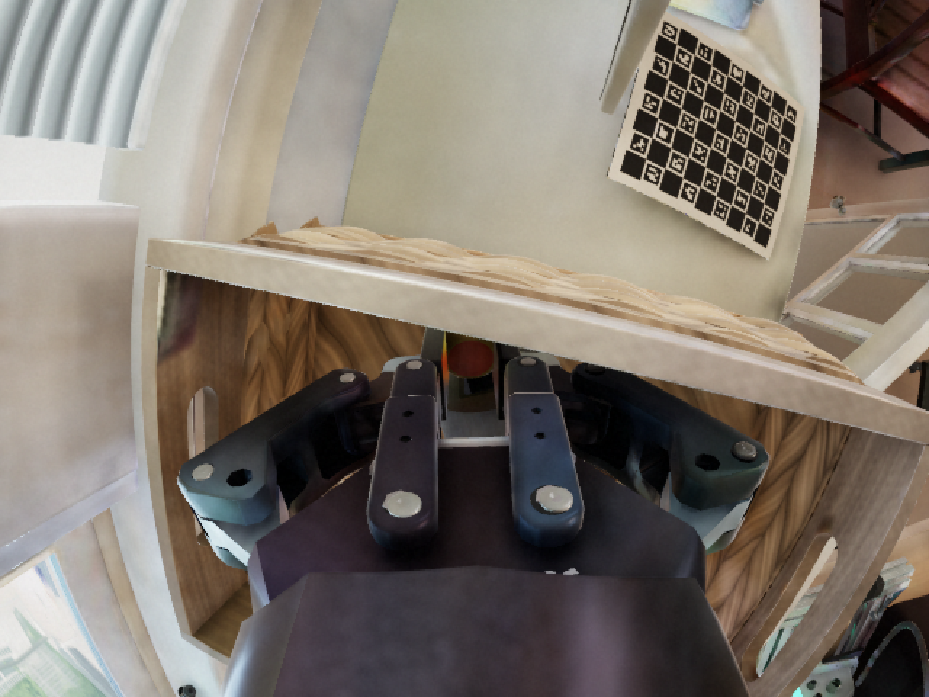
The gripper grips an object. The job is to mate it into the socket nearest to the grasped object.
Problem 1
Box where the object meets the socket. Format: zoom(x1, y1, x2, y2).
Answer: zoom(400, 310, 560, 470)
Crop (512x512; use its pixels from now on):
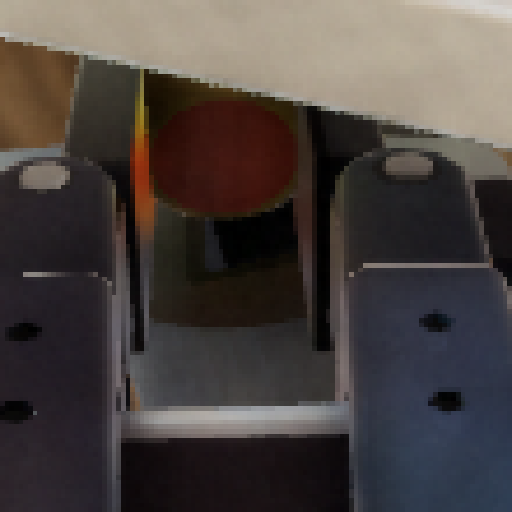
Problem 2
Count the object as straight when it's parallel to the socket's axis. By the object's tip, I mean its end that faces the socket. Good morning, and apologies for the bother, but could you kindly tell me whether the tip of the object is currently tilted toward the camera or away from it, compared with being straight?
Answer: Away
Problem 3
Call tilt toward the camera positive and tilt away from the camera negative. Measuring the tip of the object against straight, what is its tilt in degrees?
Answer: -14°
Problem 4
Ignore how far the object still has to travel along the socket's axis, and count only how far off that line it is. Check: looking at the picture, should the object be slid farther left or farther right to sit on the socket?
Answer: Farther right
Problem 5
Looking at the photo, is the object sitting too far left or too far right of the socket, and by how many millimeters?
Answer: Too far left, 6 mm
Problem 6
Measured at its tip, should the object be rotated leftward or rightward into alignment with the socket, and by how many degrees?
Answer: Rightward, 11°
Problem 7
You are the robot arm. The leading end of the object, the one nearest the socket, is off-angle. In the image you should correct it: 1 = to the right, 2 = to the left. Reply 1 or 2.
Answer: 1
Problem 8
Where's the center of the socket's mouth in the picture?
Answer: (284, 210)
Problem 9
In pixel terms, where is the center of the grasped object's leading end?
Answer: (223, 169)
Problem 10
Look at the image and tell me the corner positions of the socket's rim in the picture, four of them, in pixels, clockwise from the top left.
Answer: (203, 190), (356, 154), (375, 233), (205, 272)
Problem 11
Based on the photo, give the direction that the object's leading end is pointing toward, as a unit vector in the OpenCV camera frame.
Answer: [0.03, 0.79, 0.62]
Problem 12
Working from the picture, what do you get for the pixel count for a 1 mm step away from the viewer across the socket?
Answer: 3.9
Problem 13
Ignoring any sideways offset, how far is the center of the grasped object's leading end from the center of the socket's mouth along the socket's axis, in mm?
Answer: 8 mm
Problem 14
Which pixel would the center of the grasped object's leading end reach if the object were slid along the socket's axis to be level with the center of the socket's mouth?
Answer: (240, 228)
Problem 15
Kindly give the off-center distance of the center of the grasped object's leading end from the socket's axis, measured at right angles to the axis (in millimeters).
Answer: 6
